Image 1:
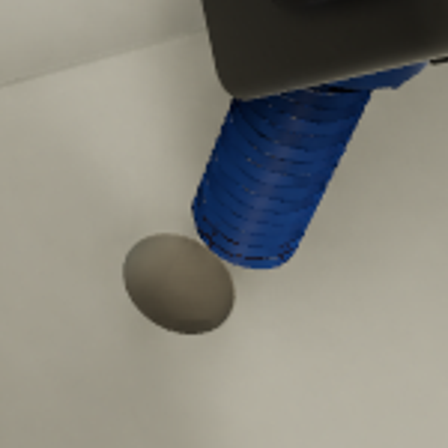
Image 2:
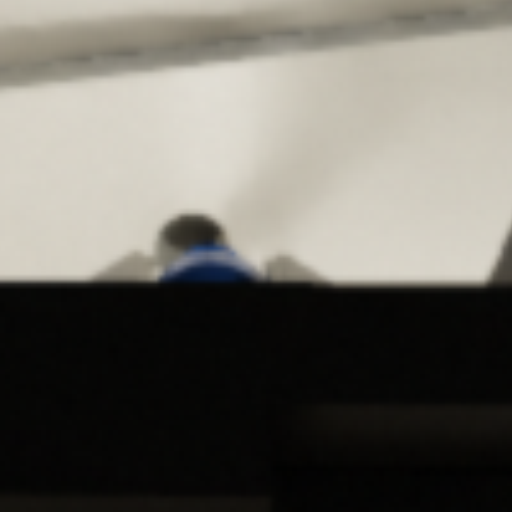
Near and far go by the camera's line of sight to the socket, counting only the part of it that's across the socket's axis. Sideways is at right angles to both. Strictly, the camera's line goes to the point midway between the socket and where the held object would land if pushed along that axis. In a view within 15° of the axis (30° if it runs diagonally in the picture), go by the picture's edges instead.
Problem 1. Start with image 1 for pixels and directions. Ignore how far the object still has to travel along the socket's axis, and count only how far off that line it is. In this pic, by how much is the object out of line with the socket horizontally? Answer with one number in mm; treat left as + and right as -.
-1.8 mm
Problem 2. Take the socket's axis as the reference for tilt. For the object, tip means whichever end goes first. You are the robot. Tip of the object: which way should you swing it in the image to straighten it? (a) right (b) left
b
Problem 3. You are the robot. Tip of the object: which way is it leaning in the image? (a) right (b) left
a
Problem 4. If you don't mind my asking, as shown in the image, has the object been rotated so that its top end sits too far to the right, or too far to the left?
Its top end sits 7° too far to the left.
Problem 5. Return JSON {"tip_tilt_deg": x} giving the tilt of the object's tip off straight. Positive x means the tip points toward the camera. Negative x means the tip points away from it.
{"tip_tilt_deg": 4}
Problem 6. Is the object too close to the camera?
No.
